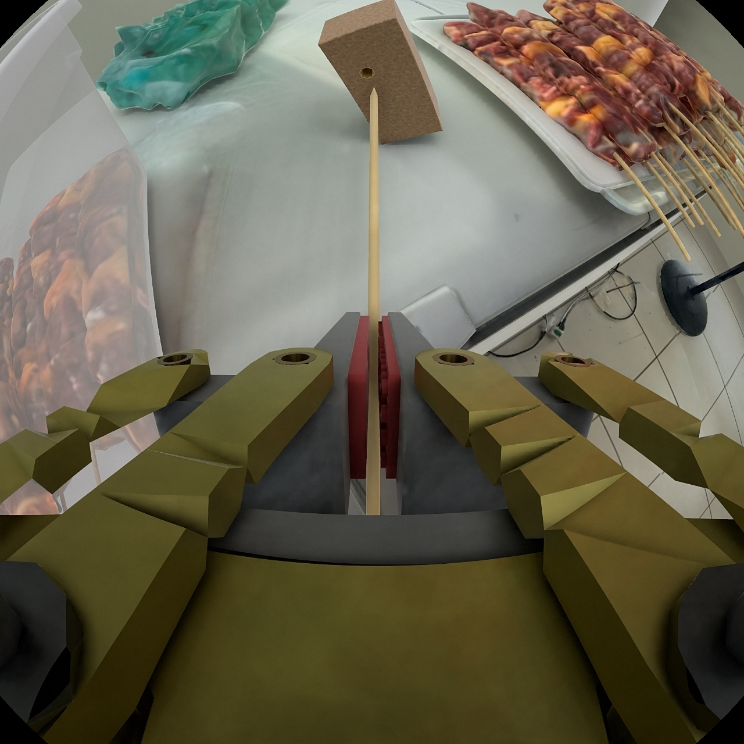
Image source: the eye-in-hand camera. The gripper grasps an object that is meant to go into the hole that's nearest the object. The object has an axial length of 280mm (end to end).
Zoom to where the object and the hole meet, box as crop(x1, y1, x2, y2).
crop(340, 30, 440, 130)
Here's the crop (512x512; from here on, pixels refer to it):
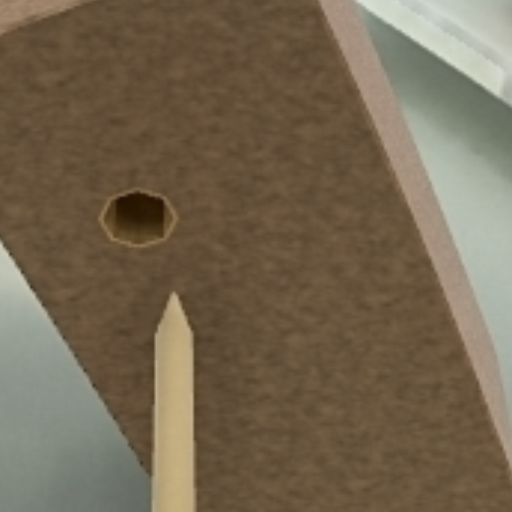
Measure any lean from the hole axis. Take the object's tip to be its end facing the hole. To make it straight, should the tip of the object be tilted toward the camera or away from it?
The tip should be tilted 6° toward the camera.
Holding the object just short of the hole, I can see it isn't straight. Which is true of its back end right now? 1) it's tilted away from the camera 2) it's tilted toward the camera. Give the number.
2
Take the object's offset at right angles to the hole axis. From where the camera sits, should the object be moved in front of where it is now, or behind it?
in front
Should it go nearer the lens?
Yes
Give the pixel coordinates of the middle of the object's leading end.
[173, 294]
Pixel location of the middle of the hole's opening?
[138, 218]
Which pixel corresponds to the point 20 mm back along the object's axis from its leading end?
[173, 363]
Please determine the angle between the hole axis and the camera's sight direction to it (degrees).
30
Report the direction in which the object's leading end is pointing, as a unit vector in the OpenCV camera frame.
[0.00, -0.97, 0.26]
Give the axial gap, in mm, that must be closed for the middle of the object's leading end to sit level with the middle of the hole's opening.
6 mm
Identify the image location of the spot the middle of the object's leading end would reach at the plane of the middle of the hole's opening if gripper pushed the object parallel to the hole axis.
[174, 272]
